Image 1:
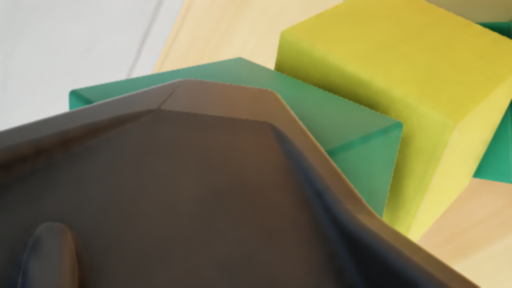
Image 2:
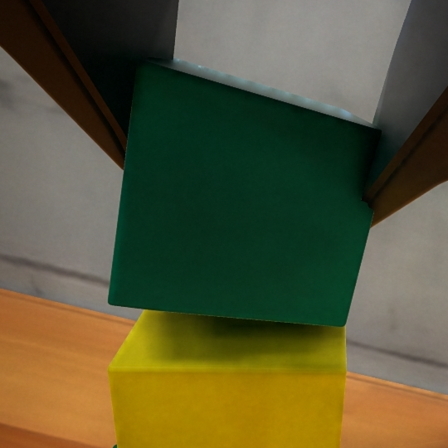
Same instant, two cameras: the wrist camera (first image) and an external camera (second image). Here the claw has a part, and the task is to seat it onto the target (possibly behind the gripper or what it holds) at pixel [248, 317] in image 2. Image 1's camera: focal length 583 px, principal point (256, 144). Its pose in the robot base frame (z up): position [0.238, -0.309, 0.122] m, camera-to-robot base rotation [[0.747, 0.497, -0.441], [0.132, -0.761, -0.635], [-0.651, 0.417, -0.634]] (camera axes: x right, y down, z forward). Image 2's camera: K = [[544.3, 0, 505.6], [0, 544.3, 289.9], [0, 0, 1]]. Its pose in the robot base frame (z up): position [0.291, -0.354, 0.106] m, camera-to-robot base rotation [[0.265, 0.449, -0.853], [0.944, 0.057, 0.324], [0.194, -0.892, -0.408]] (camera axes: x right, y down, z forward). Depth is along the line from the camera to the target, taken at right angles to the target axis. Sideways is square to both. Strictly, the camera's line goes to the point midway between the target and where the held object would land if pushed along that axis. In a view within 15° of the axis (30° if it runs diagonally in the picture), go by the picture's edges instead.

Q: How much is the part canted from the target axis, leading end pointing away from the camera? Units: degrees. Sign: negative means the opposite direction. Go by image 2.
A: -5
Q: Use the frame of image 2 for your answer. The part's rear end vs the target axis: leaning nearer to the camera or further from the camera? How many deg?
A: 5 deg further
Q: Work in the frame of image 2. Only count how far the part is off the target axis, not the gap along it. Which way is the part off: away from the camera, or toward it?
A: away
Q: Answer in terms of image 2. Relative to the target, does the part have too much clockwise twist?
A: No.
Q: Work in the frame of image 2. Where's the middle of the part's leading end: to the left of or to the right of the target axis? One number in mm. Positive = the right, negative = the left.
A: -2
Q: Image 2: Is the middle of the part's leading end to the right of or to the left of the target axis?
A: left
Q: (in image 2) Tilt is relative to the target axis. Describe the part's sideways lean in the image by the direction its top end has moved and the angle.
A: Right, 9°
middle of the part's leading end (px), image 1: (300, 176)
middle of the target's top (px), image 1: (336, 155)
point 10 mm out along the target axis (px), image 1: (295, 186)
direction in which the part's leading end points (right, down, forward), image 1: [0.70, -0.24, 0.67]
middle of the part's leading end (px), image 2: (232, 279)
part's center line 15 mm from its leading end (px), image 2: (249, 186)
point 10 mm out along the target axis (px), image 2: (248, 258)
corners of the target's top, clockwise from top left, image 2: (164, 272), (345, 283), (348, 370), (103, 367)
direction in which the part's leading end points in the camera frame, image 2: [-0.30, 0.92, 0.26]
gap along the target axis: 5 mm
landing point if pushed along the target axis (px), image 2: (232, 309)
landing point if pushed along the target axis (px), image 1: (321, 160)
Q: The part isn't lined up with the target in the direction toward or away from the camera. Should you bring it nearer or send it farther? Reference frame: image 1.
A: Nearer
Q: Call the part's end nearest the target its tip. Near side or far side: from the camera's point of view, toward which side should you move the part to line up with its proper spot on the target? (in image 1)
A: Near side
